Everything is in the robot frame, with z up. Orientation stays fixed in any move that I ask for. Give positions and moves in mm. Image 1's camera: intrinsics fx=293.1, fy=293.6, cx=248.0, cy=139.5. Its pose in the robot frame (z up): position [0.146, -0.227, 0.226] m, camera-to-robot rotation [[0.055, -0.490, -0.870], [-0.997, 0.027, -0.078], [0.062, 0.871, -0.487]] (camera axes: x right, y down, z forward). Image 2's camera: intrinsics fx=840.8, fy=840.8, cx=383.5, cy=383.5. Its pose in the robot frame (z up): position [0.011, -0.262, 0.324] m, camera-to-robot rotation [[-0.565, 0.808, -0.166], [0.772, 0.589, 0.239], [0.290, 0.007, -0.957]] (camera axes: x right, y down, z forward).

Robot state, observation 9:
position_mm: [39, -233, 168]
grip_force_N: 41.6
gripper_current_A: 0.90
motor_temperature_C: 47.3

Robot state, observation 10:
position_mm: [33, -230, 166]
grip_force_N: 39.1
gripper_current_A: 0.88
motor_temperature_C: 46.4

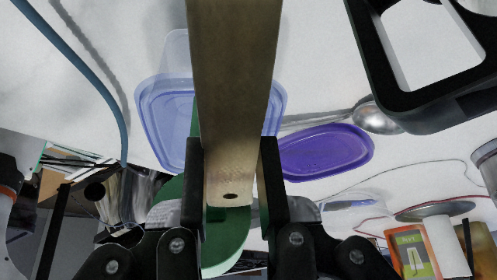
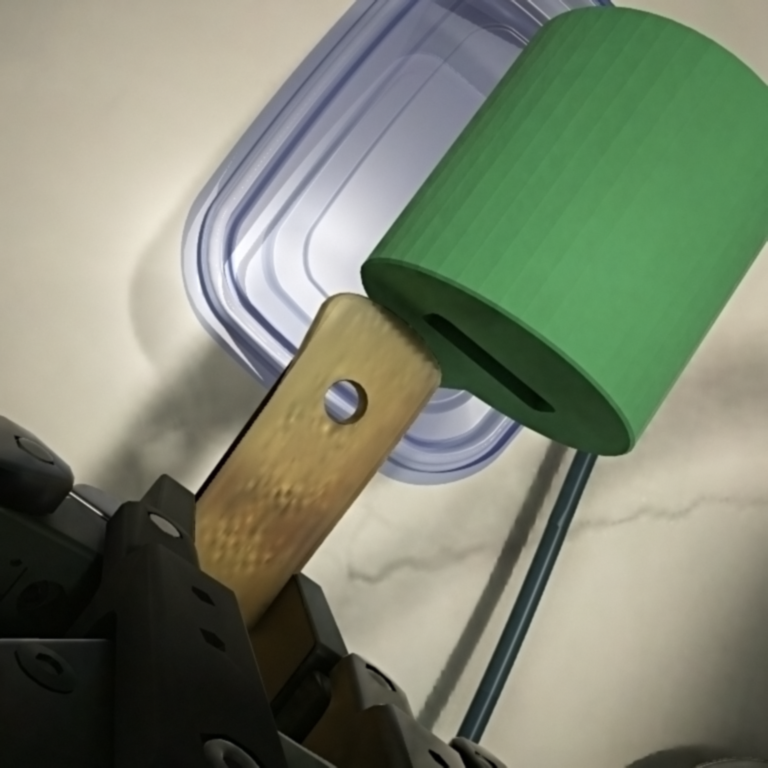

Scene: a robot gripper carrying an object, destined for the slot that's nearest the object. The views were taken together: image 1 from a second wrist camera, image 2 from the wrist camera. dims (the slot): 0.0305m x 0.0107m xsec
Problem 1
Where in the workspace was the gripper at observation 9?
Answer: [39, -233, 168]

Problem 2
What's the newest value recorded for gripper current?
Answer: 0.88 A

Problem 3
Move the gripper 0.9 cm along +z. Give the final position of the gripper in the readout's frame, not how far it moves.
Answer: [33, -230, 175]

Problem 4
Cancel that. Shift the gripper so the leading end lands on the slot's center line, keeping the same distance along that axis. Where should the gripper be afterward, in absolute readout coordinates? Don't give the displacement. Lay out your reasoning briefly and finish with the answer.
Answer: Now at [33, -230, 166]
Move by [0, 18, 6]
x: 33 + 0 = 33
y: -230 + 18 = -212
z: 166 + 6 = 172
So: [33, -212, 172]
